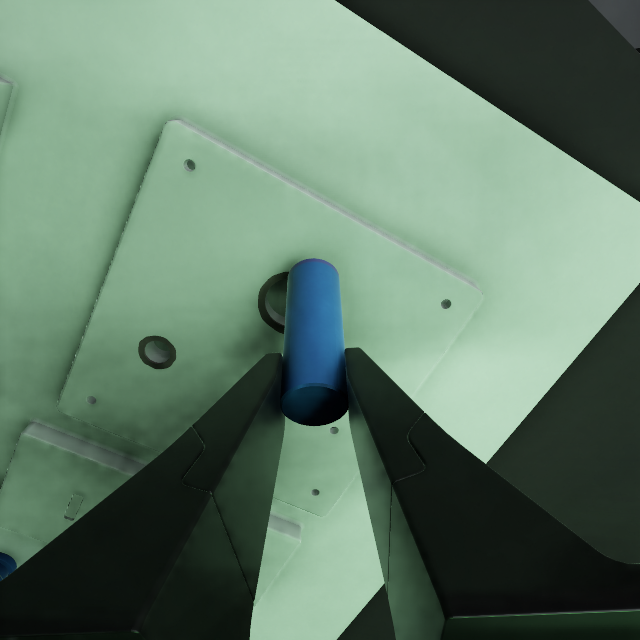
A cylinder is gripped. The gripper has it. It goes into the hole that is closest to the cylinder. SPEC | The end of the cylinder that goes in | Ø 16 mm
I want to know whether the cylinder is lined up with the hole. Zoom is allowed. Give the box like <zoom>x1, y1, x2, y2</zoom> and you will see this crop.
<zoom>140, 120, 460, 440</zoom>
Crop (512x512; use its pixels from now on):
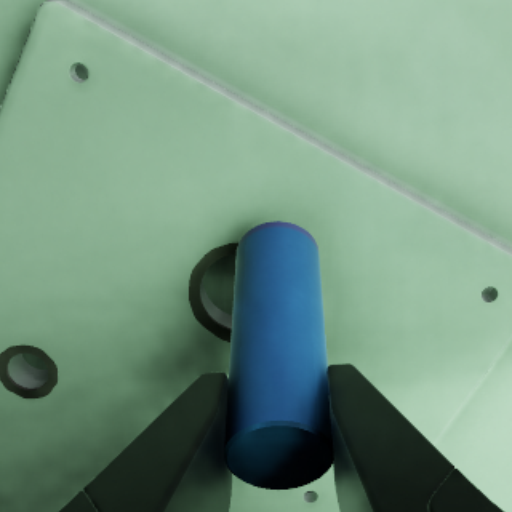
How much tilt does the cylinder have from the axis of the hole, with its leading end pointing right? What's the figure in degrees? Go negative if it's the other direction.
-1
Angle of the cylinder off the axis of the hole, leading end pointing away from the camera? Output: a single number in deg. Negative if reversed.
-19
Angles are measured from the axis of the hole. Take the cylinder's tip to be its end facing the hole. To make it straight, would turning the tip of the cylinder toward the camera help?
No
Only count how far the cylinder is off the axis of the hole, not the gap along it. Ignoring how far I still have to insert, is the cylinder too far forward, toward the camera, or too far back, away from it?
It's too far forward.
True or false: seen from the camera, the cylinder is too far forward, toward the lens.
True
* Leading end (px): [277, 254]
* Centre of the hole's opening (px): [241, 293]
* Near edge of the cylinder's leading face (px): [280, 219]
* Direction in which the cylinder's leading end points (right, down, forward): [-0.02, -0.67, 0.74]
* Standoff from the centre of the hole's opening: 3.8 mm
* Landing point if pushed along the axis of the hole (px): [277, 248]
